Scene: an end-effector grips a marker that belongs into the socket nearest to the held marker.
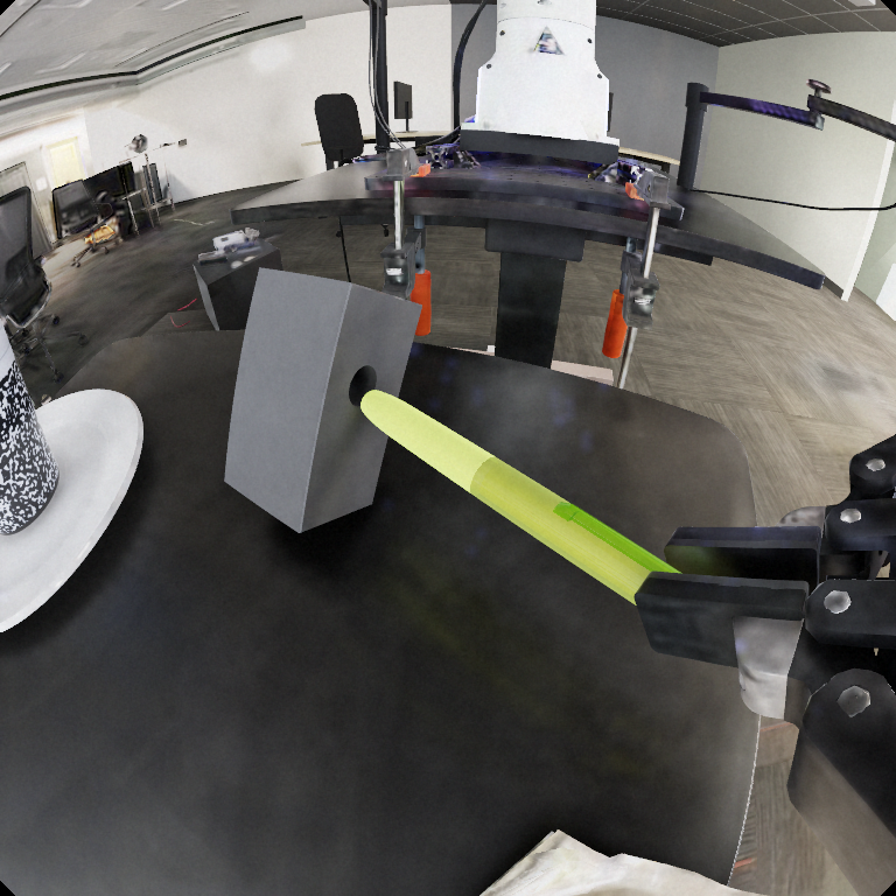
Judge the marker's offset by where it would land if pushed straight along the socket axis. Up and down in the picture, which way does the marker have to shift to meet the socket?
Up
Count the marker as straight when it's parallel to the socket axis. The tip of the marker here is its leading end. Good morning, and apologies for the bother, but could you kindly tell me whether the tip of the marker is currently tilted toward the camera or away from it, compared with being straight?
Away
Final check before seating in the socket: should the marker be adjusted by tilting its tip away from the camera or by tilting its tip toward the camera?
It should be adjusted by tilting its tip 9° toward the camera.
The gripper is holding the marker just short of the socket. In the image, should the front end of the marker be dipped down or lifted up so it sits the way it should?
down
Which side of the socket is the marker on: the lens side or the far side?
the far side
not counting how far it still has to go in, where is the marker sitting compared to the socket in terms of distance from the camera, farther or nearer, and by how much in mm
farther, 4 mm
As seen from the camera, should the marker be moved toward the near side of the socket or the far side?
near
